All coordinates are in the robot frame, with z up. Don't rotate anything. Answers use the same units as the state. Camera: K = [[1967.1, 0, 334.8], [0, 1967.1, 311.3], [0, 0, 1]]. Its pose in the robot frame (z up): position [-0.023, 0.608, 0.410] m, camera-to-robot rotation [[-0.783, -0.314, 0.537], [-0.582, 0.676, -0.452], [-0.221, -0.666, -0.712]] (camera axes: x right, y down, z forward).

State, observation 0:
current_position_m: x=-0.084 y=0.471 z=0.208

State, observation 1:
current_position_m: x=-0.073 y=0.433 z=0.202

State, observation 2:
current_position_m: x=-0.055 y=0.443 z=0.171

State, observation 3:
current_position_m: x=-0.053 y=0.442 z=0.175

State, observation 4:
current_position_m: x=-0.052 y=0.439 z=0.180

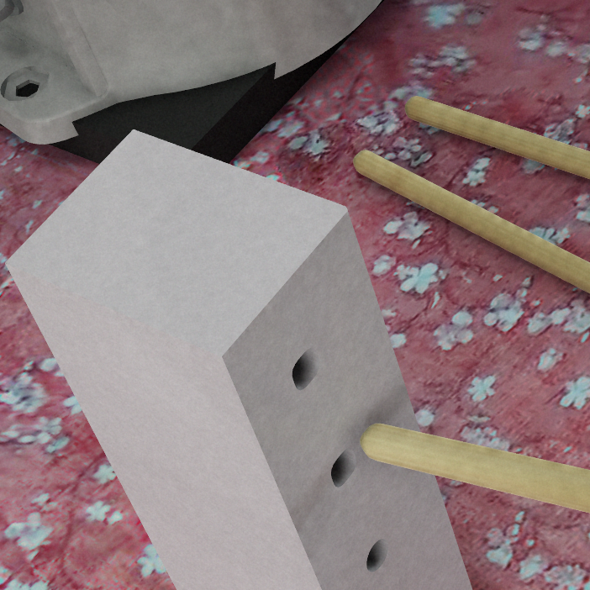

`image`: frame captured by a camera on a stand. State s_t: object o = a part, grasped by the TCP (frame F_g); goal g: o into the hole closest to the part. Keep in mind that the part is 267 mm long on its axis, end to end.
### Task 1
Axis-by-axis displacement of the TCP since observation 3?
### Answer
x=0.001 y=-0.003 z=0.005
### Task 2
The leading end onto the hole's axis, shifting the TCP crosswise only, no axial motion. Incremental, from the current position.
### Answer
x=0.000 y=0.006 z=-0.004
